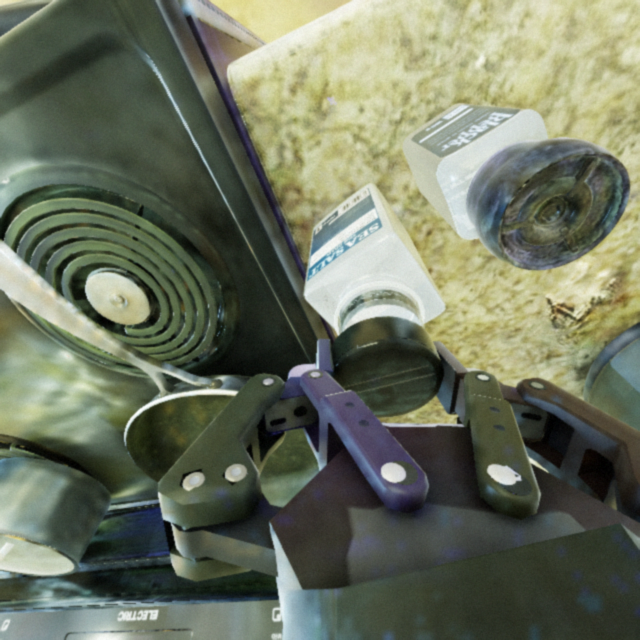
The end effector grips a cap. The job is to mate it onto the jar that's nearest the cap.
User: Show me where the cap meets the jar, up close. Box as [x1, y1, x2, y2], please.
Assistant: [290, 270, 490, 470]
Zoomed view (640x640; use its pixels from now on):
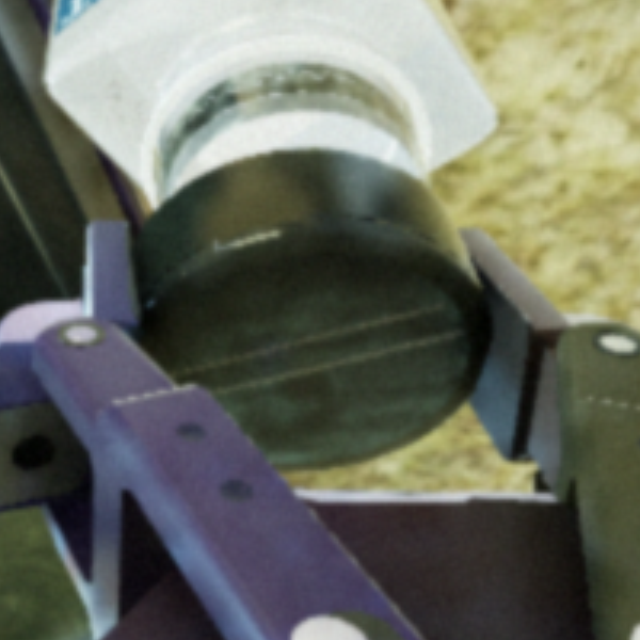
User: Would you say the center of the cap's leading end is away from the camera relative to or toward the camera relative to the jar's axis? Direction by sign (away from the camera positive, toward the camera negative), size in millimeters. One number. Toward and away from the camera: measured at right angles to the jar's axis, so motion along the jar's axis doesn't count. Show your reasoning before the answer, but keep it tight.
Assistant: Leading end at (290, 277), jar at (294, 215)
Gap along the axis ≈ 17.8 mm
Pushed straight on, it lands at (277, 208)
Its miss has a component of 9.7 px toward the camera
Scale that way ≈ 4.2 px/mm
Offset = 9.7 / 4.2 = 2.3 mm
Final answer: -2.3
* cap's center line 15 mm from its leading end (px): (303, 345)
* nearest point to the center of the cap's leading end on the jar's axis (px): (308, 284)
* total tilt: 1°
